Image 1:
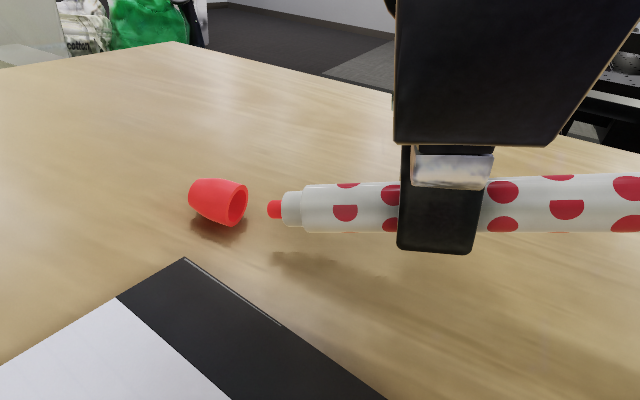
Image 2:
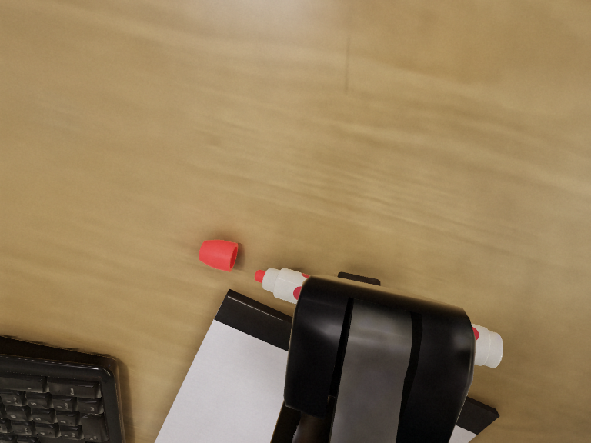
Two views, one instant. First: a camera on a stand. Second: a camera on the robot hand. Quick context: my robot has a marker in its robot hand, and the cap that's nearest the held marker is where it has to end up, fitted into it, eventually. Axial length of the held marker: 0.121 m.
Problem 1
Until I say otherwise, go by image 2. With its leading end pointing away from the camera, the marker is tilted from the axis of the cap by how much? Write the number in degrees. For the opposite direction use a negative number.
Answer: +18
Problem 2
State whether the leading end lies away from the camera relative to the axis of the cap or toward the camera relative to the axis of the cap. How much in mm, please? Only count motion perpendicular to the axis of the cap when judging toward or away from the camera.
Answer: 3.0 mm toward
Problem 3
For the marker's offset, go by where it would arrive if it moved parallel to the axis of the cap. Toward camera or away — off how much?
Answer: 3.0 mm toward the camera.
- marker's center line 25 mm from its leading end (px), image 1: (335, 208)
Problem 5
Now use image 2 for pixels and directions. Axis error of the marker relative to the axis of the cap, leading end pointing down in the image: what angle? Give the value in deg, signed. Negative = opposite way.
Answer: -4
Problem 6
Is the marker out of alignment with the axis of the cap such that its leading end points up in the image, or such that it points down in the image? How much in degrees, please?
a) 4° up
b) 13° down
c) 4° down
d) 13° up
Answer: a
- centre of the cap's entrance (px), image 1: (237, 205)
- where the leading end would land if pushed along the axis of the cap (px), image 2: (229, 268)
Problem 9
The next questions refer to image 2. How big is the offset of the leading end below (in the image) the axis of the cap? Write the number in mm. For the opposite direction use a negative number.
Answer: +6.8
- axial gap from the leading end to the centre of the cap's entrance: 15.7 mm
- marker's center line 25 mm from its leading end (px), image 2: (296, 287)
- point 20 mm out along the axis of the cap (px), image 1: (283, 220)
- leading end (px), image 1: (269, 209)
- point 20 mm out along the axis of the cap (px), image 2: (266, 265)
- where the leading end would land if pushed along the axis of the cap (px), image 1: (231, 197)
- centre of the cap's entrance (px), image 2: (233, 257)
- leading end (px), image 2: (256, 274)
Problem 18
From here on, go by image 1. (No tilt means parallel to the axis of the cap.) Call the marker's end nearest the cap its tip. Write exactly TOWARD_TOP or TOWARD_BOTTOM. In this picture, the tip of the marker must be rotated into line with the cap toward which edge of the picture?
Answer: TOWARD_TOP
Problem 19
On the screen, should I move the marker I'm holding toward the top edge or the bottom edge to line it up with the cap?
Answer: bottom
